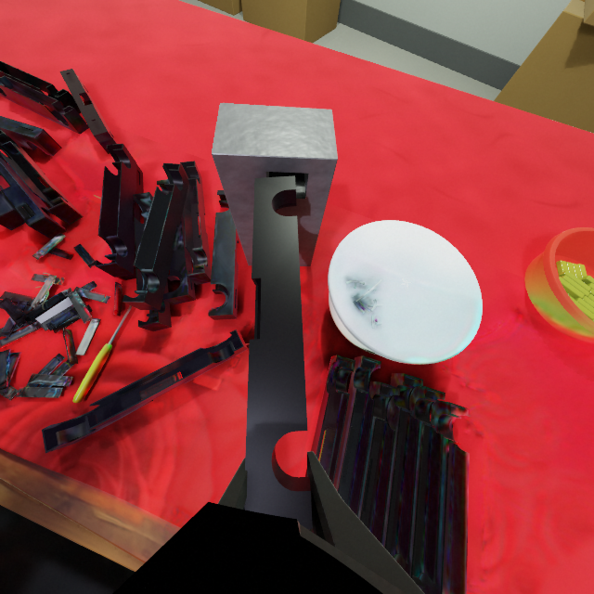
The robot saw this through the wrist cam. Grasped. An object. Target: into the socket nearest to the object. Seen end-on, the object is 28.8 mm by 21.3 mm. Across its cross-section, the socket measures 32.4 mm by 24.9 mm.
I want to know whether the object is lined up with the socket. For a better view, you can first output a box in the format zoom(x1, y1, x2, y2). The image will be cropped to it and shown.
zoom(180, 110, 370, 300)
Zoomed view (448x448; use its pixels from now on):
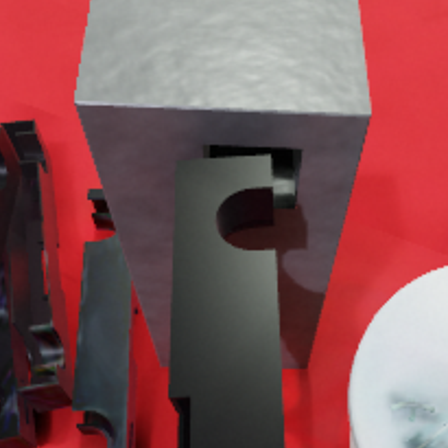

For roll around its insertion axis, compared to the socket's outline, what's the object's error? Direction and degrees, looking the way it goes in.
Counterclockwise 5.2°

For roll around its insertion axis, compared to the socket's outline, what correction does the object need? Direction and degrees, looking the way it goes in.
Clockwise 5.2°

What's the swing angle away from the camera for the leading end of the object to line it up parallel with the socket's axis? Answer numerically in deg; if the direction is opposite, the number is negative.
0.8

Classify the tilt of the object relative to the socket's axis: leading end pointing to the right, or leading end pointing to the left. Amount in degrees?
1.3° left

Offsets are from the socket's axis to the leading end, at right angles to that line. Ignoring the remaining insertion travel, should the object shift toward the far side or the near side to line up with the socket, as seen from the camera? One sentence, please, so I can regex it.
It should shift toward the far side.

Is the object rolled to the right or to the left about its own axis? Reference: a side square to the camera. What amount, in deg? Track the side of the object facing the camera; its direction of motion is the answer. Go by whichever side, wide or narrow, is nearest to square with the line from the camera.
6.5° left

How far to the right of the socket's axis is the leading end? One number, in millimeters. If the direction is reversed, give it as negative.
-8
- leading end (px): (227, 186)
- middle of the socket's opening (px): (252, 179)
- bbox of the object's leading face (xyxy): [176, 154, 273, 213]
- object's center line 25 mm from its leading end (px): (228, 249)
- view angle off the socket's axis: 42.1°
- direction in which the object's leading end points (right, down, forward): [-0.04, -0.94, 0.33]
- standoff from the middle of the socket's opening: 11 mm
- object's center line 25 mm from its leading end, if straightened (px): (226, 249)
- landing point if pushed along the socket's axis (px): (228, 159)
